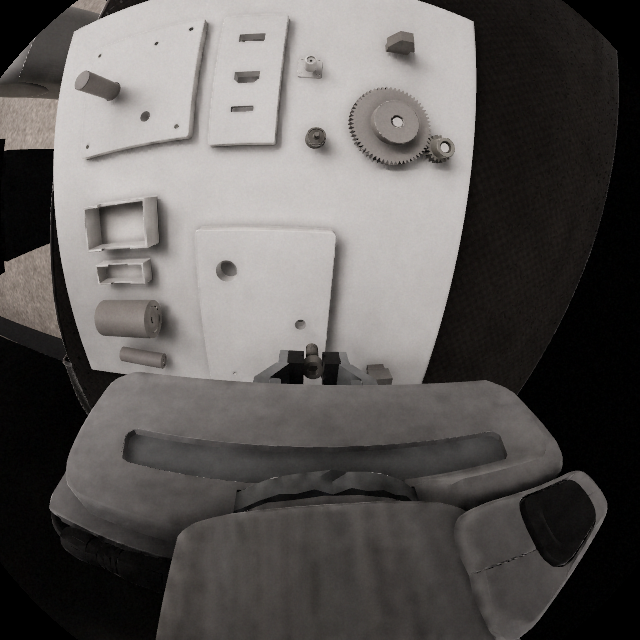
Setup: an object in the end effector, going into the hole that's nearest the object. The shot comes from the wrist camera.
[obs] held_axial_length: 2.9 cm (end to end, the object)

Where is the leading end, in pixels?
(311, 348)

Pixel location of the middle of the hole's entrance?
(300, 324)

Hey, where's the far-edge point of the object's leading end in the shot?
(312, 353)

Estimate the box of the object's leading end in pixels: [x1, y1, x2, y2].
[305, 342, 317, 353]

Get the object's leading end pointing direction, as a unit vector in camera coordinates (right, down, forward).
[-0.05, -0.38, 0.92]

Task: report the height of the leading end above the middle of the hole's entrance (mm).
39.7 mm

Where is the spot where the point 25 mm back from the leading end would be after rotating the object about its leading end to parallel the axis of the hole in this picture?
(313, 370)

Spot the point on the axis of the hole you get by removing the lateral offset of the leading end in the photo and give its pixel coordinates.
(301, 351)

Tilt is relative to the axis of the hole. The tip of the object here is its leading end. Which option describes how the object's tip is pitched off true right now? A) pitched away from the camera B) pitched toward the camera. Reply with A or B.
A

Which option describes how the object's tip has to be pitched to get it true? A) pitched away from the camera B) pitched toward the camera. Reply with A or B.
B

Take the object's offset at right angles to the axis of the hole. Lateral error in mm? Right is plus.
7.5 mm

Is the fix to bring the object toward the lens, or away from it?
Away from the lens, 2.5 mm.

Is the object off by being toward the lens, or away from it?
Toward the lens, 2.5 mm.
